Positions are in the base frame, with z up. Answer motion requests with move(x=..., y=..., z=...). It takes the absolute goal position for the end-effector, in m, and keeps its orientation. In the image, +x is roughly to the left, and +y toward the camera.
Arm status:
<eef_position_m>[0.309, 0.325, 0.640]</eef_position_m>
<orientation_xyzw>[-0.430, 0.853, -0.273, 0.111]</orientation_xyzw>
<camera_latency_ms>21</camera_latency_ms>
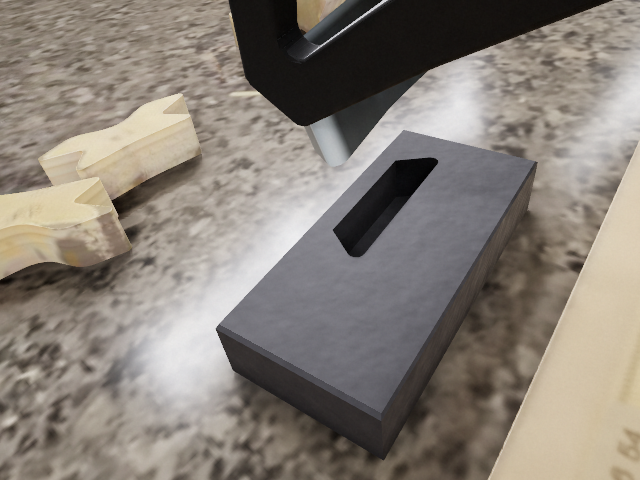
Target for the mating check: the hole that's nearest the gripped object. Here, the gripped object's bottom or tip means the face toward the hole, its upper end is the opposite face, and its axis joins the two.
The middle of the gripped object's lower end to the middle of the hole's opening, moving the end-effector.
move(x=0.307, y=0.316, z=0.607)

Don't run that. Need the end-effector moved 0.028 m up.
move(x=0.309, y=0.325, z=0.668)
